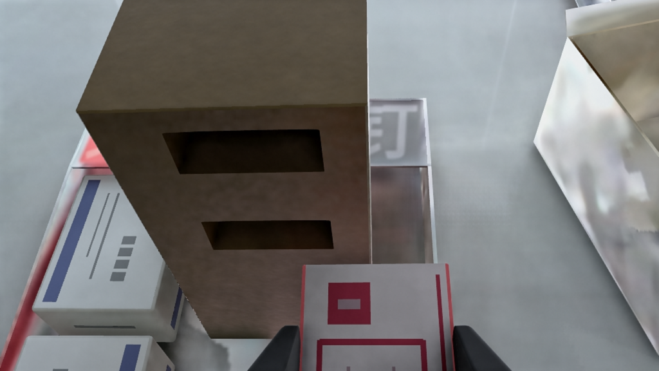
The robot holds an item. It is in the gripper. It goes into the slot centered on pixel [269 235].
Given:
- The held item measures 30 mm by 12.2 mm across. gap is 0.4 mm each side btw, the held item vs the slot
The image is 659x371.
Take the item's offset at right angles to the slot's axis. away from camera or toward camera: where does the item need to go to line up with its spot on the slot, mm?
away from camera, 9.7 mm
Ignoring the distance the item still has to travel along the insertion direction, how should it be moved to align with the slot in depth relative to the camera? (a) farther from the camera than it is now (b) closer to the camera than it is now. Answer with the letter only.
a
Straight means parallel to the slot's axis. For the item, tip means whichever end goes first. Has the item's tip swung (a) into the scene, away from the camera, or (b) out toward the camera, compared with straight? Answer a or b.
b
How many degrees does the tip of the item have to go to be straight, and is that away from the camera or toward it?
10°, away from the camera
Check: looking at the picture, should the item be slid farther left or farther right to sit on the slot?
Farther left
